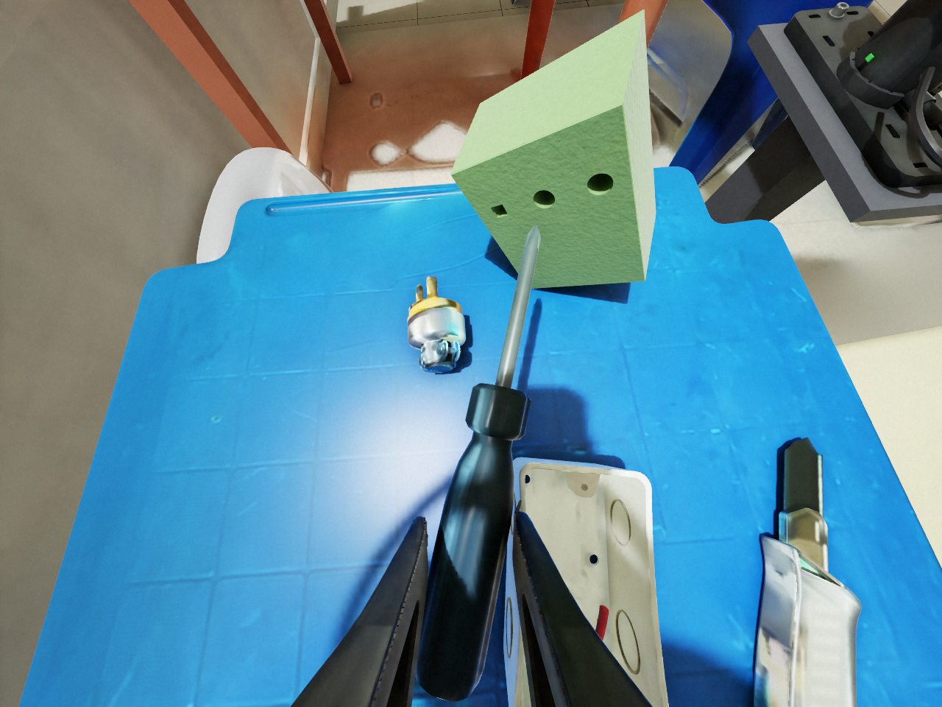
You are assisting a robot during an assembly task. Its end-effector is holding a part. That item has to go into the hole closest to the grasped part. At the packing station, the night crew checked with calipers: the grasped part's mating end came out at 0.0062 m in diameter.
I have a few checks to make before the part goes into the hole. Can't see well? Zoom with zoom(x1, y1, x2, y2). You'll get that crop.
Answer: zoom(450, 150, 610, 310)
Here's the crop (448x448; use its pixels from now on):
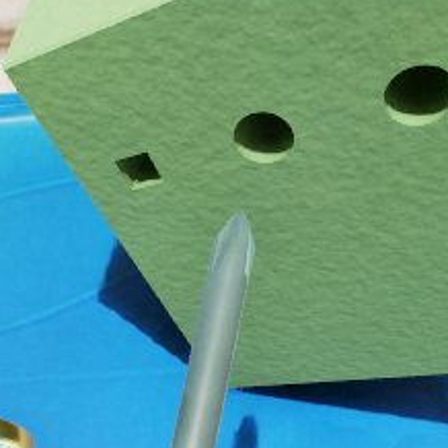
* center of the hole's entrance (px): (263, 138)
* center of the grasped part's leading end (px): (241, 213)
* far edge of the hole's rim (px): (256, 162)
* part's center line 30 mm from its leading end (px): (203, 398)
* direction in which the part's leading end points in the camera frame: [0.22, -0.96, 0.18]
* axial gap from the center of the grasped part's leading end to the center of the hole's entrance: 21.8 mm
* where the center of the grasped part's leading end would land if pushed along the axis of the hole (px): (274, 101)
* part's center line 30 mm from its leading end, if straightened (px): (189, 386)
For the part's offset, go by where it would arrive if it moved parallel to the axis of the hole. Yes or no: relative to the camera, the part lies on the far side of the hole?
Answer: No
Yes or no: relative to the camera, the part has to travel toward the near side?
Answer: No
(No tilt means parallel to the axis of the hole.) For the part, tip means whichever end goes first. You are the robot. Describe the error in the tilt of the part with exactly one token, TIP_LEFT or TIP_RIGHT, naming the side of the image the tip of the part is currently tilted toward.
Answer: TIP_LEFT
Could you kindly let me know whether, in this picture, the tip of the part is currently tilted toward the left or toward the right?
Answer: The tip is tilted toward the left.
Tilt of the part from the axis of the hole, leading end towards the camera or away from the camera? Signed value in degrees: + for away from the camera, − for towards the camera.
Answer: -5
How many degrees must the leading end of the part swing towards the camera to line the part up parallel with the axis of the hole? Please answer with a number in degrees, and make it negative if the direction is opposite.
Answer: -5
